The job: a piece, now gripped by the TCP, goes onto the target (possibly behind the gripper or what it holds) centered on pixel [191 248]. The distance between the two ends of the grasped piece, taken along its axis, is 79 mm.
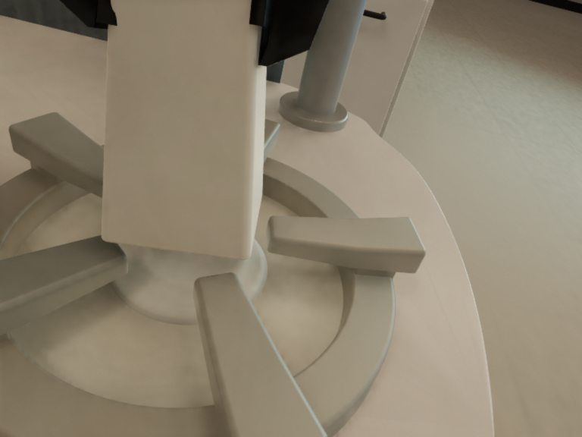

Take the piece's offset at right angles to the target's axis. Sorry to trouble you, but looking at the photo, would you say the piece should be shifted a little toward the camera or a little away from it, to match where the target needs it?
away

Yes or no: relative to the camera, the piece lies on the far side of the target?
No

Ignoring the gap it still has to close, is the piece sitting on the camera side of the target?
Yes

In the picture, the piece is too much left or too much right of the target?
Too much left

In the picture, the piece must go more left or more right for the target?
More right

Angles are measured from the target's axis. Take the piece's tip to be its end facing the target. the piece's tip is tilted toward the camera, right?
yes

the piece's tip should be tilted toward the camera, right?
no

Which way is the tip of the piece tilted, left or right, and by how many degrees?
Right, 2.2 degrees

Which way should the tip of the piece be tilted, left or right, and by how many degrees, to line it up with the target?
Left, 2.2 degrees
